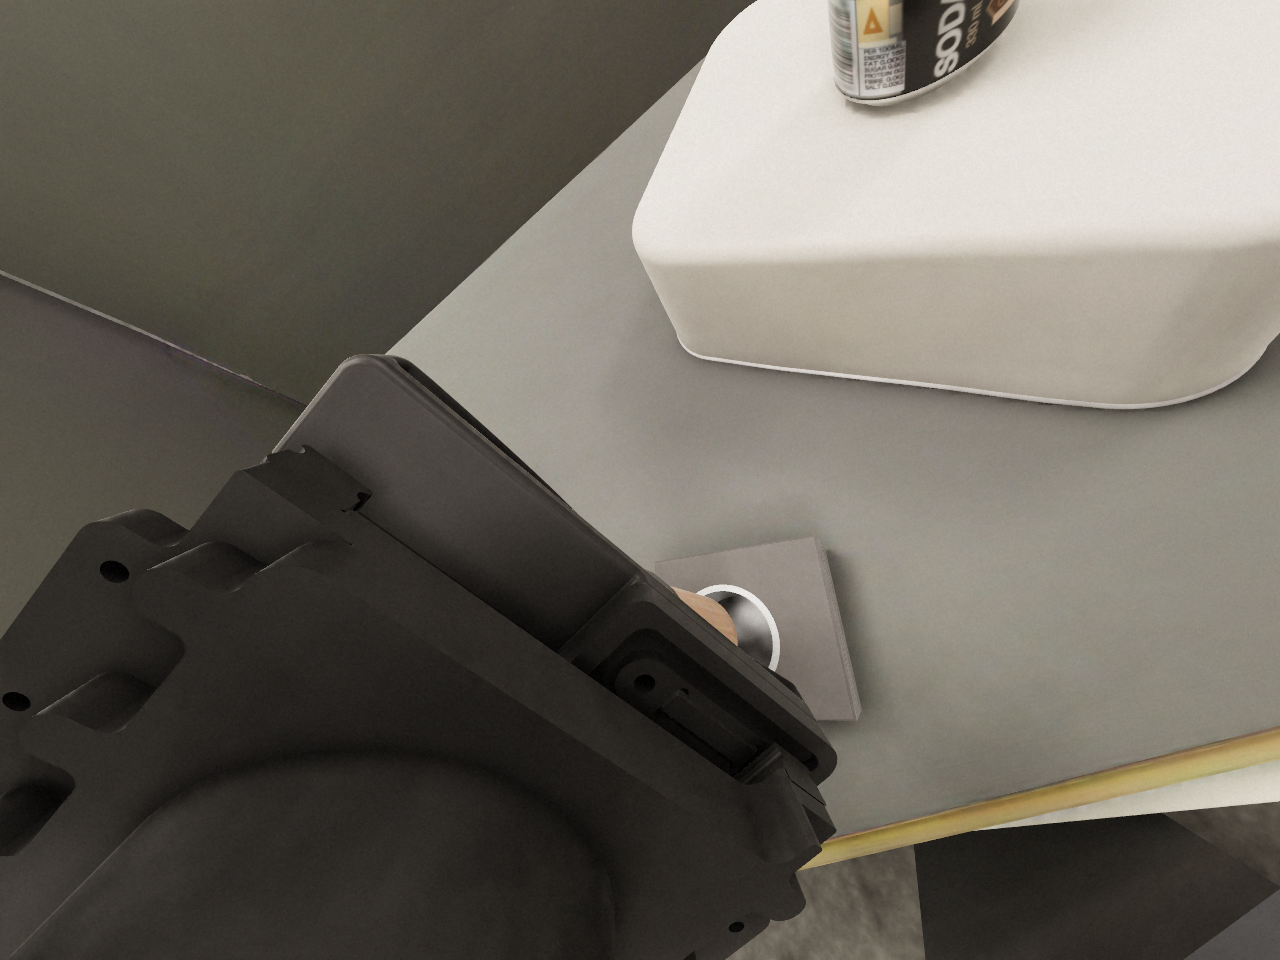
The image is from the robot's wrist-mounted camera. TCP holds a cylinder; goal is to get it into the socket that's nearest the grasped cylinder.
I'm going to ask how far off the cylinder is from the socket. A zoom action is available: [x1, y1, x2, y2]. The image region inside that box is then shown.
[580, 500, 860, 780]
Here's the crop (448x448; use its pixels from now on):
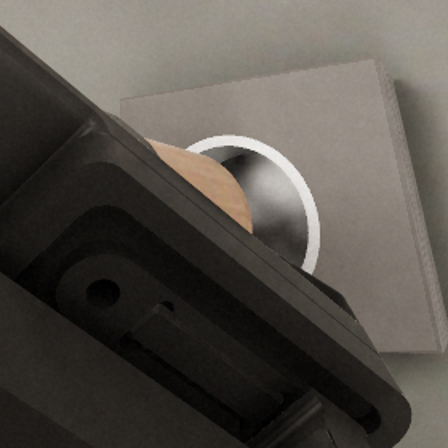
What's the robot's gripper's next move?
Move the cylinder 14.4 mm nearer to the camera. Then guide it straight in.
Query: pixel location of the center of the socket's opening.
(229, 224)
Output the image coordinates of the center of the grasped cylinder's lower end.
(183, 224)
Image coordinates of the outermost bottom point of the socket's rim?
(233, 310)
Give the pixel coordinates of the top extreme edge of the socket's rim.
(226, 145)
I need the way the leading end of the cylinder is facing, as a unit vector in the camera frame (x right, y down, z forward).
[0.50, 0.33, 0.80]
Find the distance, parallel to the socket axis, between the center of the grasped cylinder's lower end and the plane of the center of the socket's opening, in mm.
1.6 mm
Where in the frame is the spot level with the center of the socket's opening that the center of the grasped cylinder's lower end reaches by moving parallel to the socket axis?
(185, 224)
